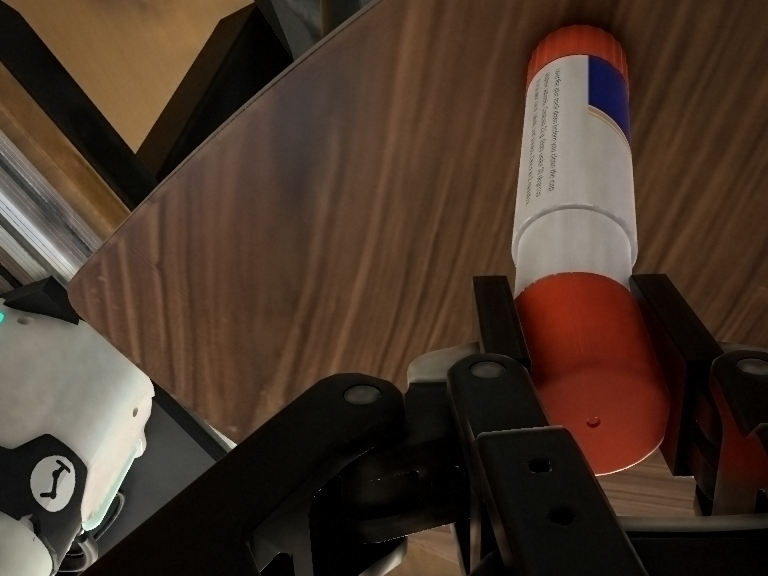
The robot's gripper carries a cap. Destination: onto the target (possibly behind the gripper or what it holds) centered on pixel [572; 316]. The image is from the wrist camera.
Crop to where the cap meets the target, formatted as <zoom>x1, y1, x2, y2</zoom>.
<zoom>440, 220, 710, 490</zoom>
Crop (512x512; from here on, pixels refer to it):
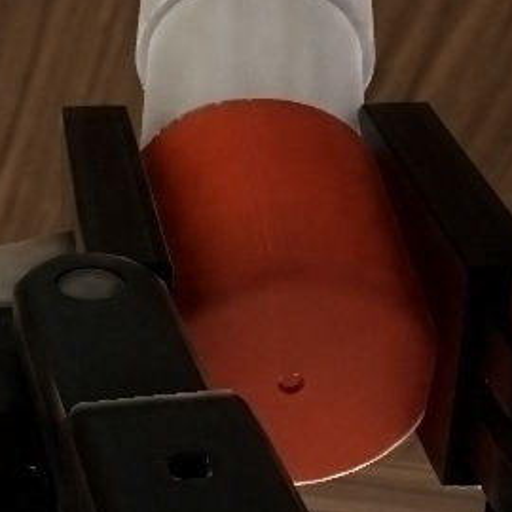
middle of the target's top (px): (250, 182)
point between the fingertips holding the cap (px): (237, 192)
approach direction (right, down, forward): [0.17, -0.68, 0.72]
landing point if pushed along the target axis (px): (249, 180)
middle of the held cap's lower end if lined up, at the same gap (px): (250, 210)
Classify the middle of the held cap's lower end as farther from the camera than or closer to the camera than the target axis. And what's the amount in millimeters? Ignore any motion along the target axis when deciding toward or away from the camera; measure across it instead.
closer, 0.3 mm
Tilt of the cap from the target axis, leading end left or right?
left
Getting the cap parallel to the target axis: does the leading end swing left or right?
right
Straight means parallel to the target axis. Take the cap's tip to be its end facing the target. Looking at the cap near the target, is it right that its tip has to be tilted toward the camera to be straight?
Yes
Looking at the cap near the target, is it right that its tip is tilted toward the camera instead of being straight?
No
